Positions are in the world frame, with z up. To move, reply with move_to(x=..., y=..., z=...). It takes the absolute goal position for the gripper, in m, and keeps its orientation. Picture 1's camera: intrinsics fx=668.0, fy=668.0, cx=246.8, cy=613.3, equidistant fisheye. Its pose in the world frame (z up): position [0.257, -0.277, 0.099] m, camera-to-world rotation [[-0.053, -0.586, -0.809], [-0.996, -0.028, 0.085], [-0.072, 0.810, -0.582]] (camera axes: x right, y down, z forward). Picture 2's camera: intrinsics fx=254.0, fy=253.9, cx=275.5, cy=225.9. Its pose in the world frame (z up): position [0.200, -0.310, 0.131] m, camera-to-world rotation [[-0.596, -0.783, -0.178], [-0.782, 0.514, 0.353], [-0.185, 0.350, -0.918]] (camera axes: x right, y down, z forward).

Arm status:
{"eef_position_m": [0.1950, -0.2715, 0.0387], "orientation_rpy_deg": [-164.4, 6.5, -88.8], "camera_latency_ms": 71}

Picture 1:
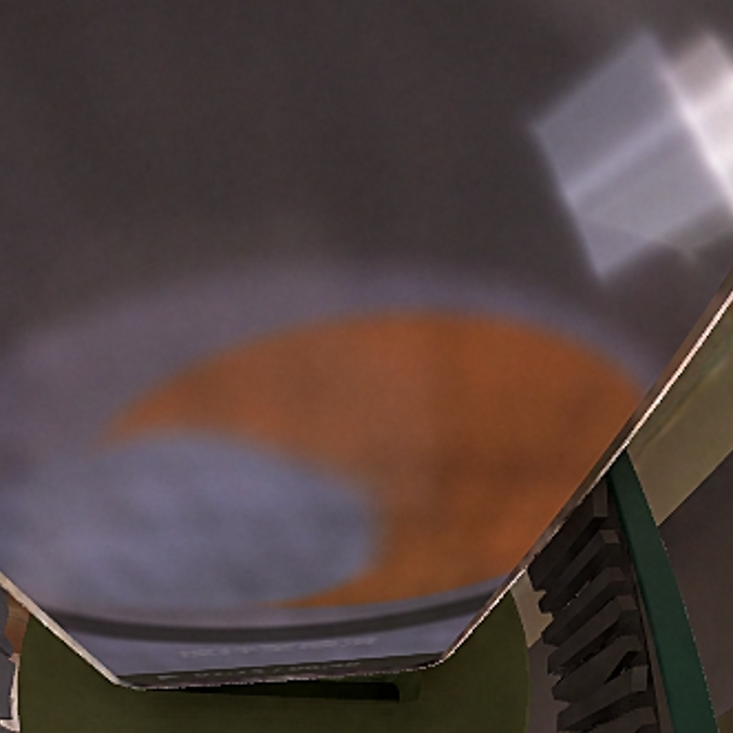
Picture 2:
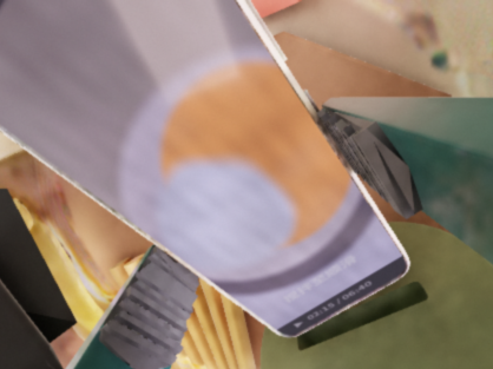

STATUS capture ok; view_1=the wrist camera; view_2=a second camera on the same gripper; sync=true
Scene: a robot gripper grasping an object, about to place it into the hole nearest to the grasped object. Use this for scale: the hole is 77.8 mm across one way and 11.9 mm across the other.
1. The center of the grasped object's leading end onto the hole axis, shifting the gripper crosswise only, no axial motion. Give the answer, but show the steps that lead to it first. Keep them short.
Now at [0.1950, -0.2715, 0.0387]
Move by [0.0000, 0.0026, 0.0001]
x: 0.1950 + 0.0000 = 0.1950
y: -0.2715 + 0.0026 = -0.2689
z: 0.0387 + 0.0001 = 0.0388
=> move_to(x=0.1950, y=-0.2689, z=0.0388)

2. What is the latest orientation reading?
[-164.4, 6.5, -88.8]
